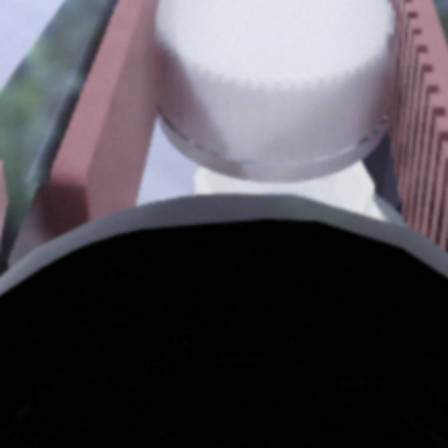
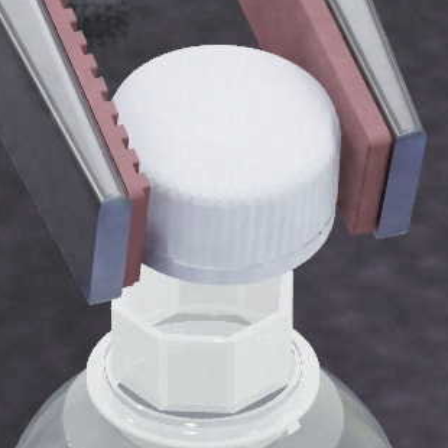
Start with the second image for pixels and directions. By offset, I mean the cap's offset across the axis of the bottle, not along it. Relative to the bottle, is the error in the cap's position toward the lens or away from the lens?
Toward the lens
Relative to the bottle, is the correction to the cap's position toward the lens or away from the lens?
Away from the lens
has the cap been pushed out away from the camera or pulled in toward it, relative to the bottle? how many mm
pulled in toward the camera, 1 mm
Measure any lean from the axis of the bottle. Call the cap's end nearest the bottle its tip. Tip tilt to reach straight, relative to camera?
9° toward the camera.
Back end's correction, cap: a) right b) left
b
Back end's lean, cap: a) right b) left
a
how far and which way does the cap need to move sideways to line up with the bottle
2 mm left
